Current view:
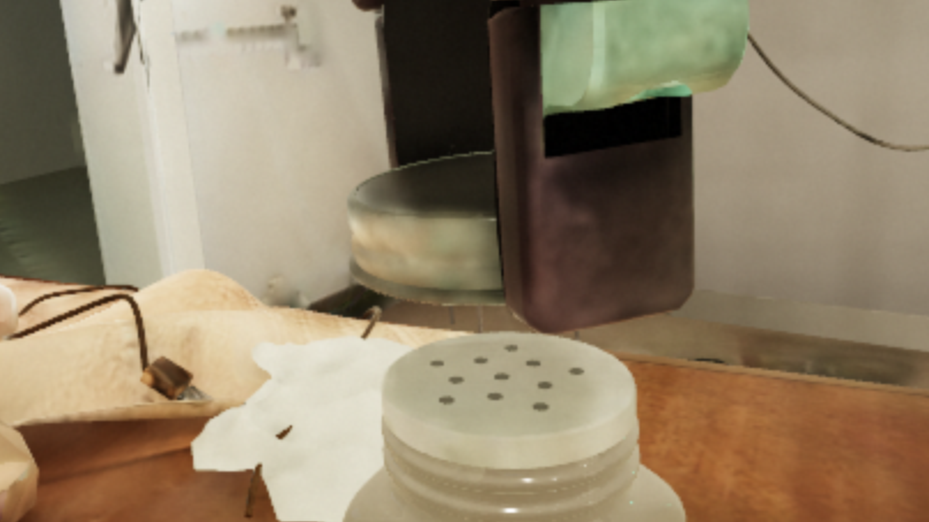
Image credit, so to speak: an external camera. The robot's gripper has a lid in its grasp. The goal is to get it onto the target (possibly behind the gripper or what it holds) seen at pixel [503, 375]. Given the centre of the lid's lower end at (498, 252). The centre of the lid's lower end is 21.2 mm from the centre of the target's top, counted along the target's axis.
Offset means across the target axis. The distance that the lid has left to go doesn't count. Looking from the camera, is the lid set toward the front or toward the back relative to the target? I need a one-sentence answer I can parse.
It is set toward the front.
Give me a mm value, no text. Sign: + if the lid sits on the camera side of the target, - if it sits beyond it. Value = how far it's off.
3
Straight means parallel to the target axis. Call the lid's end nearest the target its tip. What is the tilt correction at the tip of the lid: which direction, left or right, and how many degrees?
Left, 2°
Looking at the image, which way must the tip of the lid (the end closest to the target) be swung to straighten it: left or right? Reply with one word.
left
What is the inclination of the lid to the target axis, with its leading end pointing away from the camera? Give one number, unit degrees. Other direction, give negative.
1
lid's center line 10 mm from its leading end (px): (493, 186)
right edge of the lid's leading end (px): (658, 241)
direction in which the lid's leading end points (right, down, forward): [0.13, 0.96, 0.25]
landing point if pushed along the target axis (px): (503, 383)
